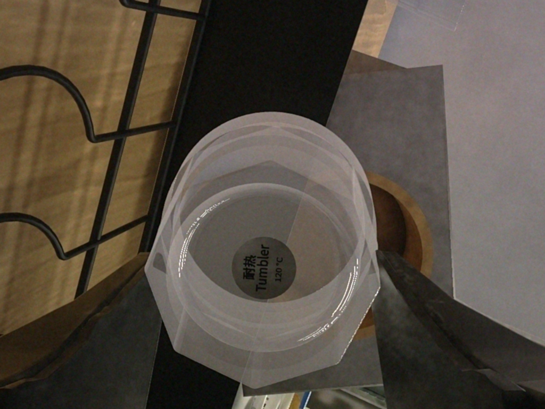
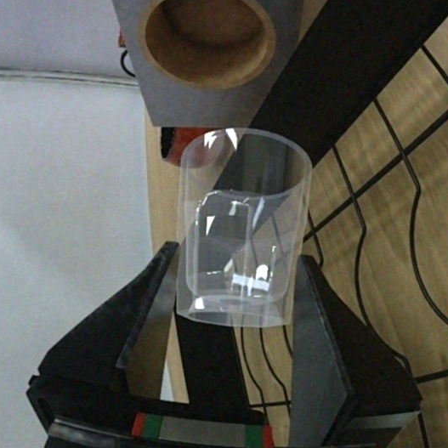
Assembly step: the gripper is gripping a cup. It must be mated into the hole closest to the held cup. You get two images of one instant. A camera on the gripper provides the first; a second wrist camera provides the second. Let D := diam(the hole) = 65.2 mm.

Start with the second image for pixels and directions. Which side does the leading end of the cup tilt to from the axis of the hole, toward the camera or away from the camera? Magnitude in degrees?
1° toward
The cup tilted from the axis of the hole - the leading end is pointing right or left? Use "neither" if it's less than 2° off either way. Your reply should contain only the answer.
neither
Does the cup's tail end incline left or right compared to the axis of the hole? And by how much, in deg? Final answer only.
1° left
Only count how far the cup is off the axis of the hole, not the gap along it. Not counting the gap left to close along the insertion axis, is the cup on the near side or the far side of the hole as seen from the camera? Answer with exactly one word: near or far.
far
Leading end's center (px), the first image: [271, 214]
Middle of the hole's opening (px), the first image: [344, 256]
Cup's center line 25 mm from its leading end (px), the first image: [269, 230]
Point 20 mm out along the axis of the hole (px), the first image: [348, 269]
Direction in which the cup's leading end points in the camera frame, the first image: [0.02, -0.16, 0.99]
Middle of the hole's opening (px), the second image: [204, 41]
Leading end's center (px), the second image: [246, 169]
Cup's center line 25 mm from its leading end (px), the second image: [242, 215]
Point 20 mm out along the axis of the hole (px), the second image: [199, 65]
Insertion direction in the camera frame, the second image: [0.05, -0.90, 0.42]
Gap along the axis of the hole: 59.8 mm
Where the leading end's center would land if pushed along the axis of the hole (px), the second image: [252, 84]
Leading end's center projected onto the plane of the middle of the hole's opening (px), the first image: [276, 187]
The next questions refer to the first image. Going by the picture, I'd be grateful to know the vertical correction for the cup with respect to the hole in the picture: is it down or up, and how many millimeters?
Down, 29.2 mm
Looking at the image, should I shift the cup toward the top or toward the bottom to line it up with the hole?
Shift it toward the bottom of the image.
